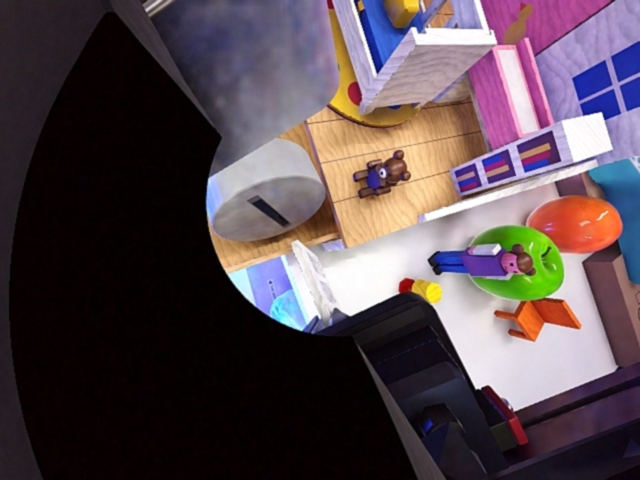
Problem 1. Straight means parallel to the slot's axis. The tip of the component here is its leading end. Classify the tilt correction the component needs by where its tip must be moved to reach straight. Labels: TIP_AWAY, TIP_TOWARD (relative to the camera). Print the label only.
TIP_TOWARD

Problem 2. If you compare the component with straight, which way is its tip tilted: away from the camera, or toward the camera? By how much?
Away from the camera, 6 degrees

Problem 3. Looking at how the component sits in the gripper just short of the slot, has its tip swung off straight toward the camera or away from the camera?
Its tip has swung 6° away from the camera.

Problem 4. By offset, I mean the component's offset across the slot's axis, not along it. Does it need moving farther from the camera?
No.

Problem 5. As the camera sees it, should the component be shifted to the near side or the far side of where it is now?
the near side

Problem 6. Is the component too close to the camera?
No.

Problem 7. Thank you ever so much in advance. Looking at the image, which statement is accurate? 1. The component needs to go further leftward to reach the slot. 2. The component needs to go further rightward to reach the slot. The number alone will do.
1
